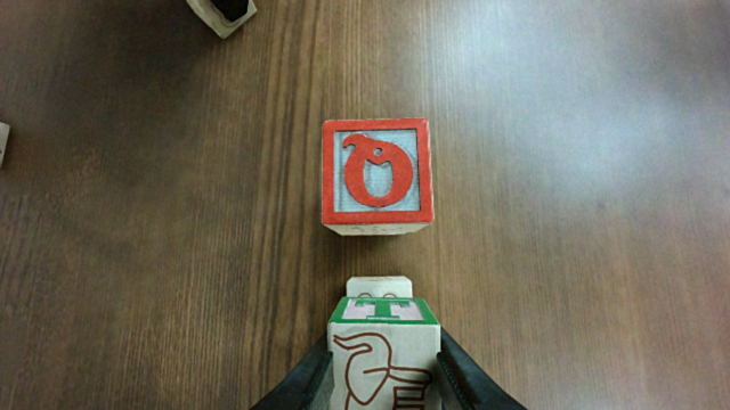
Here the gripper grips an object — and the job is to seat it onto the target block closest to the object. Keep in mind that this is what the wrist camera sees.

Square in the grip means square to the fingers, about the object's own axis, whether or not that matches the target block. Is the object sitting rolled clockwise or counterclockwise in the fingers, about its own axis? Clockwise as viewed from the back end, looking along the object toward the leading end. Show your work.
Across its leading end, its midline runs from (341, 338) to (423, 340)
Square in the fingers, that would run from (341, 339) to (423, 339)
So it's rolled about 2° clockwise
=> clockwise

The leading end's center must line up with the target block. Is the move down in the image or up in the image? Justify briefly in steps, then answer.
Leading end at (382, 339), target block at (379, 315)
Gap along the axis ≈ 25.5 mm
Pushed straight on, it lands at (380, 322)
Its miss has a component of 6.7 px down in the image
Scale that way ≈ 2.36 px/mm
Offset = 6.7 / 2.36 = 2.8 mm
=> up

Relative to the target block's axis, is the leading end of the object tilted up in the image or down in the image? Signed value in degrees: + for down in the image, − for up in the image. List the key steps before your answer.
Leading end at (382, 339)
20 mm back along its center line: (383, 365)
If it were straight, that would be at (384, 359)
The difference has a component of 6.0 px down in the image
At about 3.74 px/mm, that's 6.0 / 3.74 = 1.6 mm
Its back end leans asin(1.6 / 20) = 5° that way, so its leading end points up in the image
=> -5

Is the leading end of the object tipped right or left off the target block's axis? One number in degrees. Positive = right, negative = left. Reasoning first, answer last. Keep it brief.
Leading end at (382, 339)
20 mm back along its center line: (383, 365)
If it were straight, that would be at (384, 359)
The difference has a component of 1.2 px left
At about 3.48 px/mm, that's 1.2 / 3.48 = 0.3 mm
Its back end leans asin(0.3 / 20) = 1° that way, so its leading end points right
=> 1

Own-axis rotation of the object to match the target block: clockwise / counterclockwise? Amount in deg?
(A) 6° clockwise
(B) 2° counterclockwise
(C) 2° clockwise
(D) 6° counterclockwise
B

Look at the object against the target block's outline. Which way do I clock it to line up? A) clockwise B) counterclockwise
B
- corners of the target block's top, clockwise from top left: (345, 282), (412, 281), (415, 351), (346, 352)
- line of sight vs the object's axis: 20°
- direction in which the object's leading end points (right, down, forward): [0.05, 0.09, 0.99]
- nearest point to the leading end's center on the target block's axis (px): (381, 331)
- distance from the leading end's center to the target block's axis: 2.9 mm
